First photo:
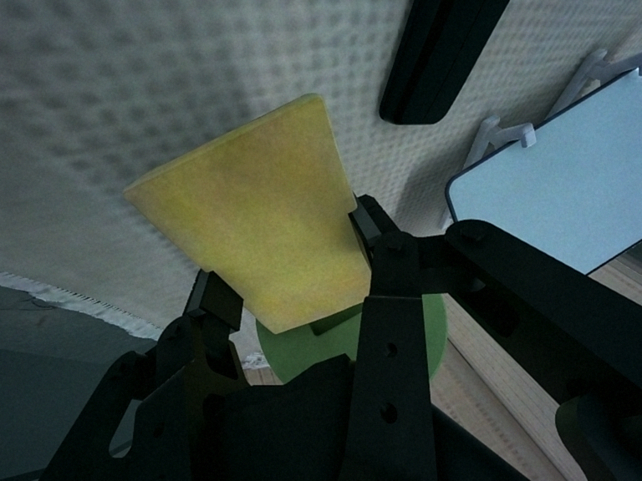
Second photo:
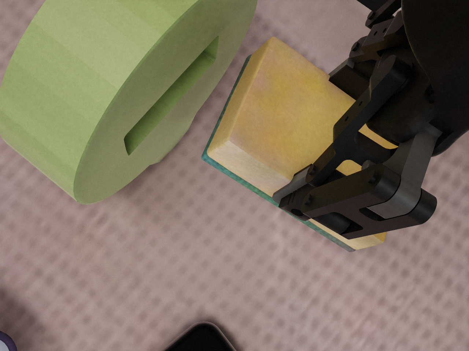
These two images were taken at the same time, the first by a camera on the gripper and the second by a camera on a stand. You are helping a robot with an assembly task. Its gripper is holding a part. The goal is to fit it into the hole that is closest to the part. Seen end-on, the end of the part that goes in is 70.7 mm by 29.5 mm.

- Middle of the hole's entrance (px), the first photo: [348, 295]
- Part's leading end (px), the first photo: [324, 297]
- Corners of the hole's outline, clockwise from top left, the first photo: [297, 299], [375, 261], [398, 291], [315, 338]
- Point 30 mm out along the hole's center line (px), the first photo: [352, 277]
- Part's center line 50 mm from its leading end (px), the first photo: [288, 240]
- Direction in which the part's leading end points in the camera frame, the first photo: [0.36, 0.72, 0.59]
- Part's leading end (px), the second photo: [236, 94]
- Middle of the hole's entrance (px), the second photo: [172, 96]
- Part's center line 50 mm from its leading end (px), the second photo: [312, 146]
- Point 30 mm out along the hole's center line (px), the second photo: [219, 132]
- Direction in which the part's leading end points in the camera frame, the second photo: [-0.81, -0.51, -0.30]
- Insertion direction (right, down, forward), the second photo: [-0.78, -0.62, 0.10]
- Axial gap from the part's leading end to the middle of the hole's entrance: 24.1 mm
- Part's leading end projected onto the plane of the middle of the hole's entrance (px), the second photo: [199, 65]
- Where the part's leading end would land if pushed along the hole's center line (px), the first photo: [324, 310]

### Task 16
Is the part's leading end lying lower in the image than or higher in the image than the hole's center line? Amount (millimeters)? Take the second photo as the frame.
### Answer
Higher, 20.3 mm

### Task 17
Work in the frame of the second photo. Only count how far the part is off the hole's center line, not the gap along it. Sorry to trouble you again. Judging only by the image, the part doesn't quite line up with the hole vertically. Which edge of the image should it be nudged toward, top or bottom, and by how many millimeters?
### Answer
Bottom, 20.3 mm

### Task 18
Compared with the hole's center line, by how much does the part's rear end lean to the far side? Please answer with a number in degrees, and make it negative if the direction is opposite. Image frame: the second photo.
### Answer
23.7

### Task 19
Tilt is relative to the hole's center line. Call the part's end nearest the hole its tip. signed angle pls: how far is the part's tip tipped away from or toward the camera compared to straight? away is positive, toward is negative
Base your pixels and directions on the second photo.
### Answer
-23.7°

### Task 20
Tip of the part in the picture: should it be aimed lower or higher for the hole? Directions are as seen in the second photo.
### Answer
higher

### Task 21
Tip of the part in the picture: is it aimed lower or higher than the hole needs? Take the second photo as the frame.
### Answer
lower

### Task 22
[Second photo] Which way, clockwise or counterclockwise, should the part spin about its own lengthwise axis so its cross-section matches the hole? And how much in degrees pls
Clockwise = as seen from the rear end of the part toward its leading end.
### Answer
Counterclockwise, 15.1°

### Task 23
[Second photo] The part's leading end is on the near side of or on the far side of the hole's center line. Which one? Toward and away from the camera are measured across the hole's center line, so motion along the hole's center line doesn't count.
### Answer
Far side
